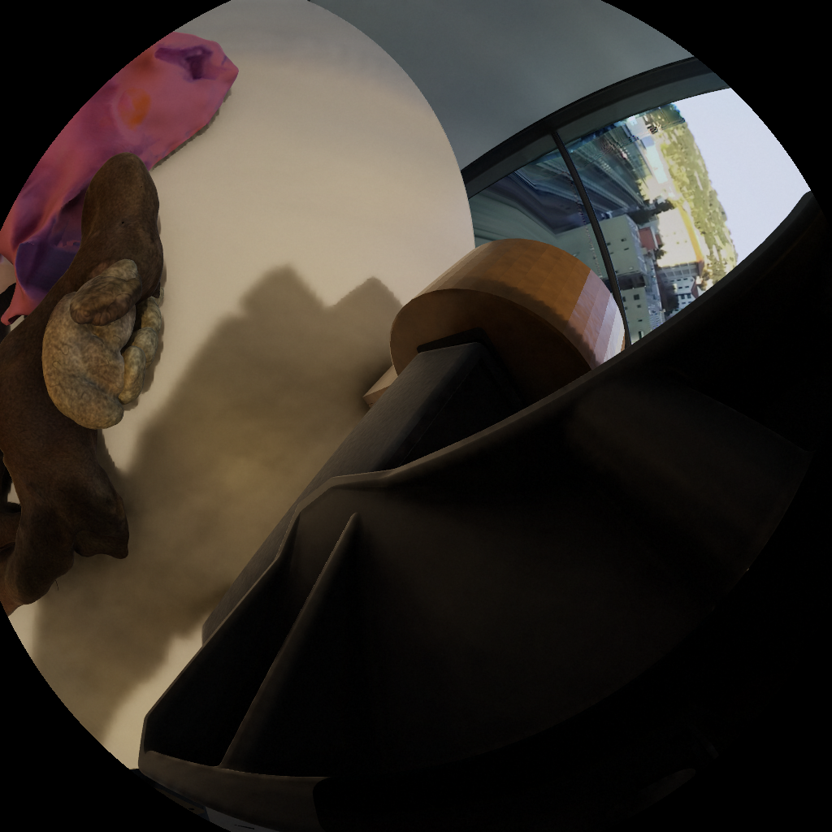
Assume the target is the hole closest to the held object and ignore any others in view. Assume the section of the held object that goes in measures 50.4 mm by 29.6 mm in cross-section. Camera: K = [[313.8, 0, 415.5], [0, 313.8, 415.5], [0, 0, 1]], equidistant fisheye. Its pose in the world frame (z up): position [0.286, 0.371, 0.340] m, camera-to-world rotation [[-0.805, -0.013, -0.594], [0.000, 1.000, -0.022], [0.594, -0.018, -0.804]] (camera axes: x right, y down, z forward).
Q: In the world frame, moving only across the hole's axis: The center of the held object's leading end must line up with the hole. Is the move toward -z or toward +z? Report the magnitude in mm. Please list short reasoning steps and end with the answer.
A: Move to the right ≈ 0.0 mm, along [-0.57, 0.56, 0.60]
Move away from the viewer ≈ 12.1 mm, along [-0.43, 0.42, -0.80]
z: 0.0 × 0.6 + 12.1 × -0.8 = -9.7 mm
Final answer: -z, 9.7 mm
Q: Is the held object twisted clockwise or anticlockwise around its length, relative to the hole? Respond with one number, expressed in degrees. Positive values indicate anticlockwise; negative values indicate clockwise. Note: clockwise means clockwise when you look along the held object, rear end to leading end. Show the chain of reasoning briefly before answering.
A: Across its leading end, its midline runs from (451, 344) to (516, 437)
Matched to the hole, that would run from (450, 345) to (516, 437)
So it's rolled about 1° clockwise
Final answer: -1
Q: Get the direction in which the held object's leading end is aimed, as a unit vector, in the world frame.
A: [-0.66, -0.75, 0.08]
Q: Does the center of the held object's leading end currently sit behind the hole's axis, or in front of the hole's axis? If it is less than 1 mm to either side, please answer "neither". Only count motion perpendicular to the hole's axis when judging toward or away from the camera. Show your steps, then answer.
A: Leading end at (487, 395), hole at (485, 399)
Gap along the axis ≈ 6.8 mm
Pushed straight in, it lands at (495, 382)
Its miss has a component of 19.2 px toward the viewer
Scale that way ≈ 1.58 px/mm
Offset = 19.2 / 1.58 = 12.2 mm
Final answer: in front
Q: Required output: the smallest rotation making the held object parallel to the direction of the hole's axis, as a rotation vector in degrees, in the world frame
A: [3, -3, -3]
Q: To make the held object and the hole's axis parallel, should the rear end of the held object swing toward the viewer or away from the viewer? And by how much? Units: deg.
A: toward, 6°
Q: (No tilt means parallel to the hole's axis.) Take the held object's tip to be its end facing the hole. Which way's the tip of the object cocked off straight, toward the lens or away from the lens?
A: Toward
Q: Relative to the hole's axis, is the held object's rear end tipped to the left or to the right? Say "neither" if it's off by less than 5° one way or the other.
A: neither
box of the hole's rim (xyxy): [423, 337, 544, 444]
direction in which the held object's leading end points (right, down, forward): [0.58, -0.74, 0.34]
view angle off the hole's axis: 54°
